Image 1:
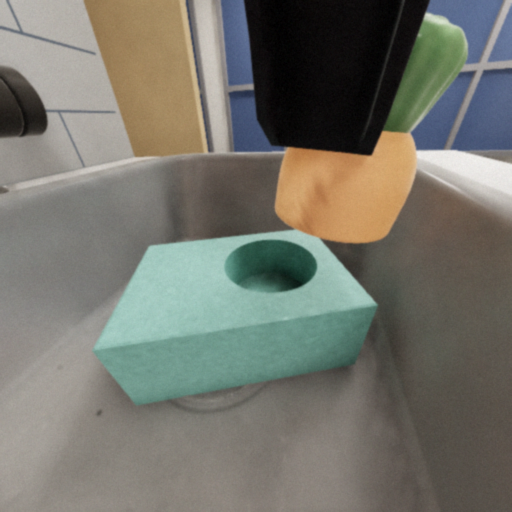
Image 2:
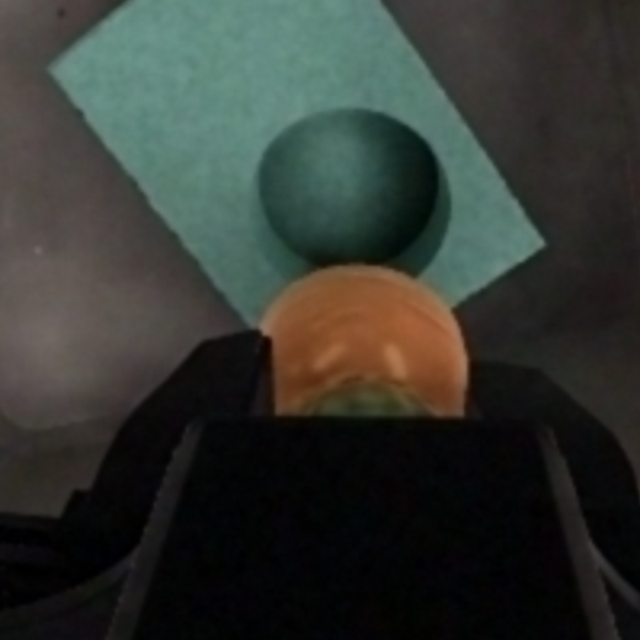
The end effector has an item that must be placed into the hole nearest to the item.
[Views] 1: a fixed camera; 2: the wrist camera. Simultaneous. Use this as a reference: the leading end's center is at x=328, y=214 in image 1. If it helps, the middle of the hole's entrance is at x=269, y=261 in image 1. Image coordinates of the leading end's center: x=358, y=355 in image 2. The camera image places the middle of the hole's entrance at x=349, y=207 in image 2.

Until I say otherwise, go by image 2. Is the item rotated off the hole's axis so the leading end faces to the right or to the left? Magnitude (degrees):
0 degrees
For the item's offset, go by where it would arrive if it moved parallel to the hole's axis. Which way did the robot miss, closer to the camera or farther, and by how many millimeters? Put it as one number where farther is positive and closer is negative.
+21.6 mm
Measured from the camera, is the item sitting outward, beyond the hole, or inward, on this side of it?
Outward
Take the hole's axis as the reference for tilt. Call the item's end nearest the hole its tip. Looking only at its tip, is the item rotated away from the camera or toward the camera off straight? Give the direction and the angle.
Toward the camera, 8°
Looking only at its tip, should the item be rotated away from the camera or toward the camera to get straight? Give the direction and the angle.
Away from the camera, 8°
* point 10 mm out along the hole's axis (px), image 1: x=269, y=241
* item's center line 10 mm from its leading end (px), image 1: x=337, y=185
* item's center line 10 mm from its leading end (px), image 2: x=360, y=385
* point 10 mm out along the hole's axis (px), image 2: x=350, y=219
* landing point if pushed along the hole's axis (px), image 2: x=355, y=309
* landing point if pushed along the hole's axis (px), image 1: x=319, y=271
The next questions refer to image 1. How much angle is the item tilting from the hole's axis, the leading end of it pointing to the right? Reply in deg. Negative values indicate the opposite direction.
-8
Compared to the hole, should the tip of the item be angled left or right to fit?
Right.
